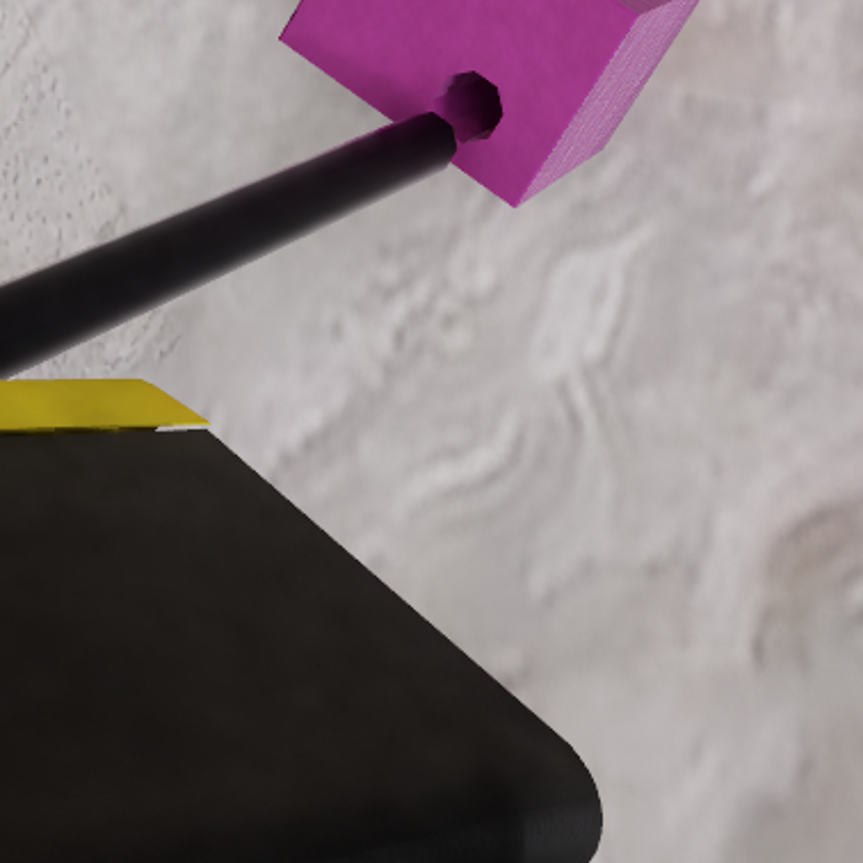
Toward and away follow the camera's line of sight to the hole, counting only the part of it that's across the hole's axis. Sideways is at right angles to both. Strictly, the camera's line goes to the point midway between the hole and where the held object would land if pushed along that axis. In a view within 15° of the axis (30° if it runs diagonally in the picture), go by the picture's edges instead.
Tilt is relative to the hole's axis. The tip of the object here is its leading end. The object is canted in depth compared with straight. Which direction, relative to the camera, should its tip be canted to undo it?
Away from the camera
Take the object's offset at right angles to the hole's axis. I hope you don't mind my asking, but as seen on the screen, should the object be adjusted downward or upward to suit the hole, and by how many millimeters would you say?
Upward, 2 mm
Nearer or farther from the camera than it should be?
farther
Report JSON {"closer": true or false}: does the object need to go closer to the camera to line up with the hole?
{"closer": true}
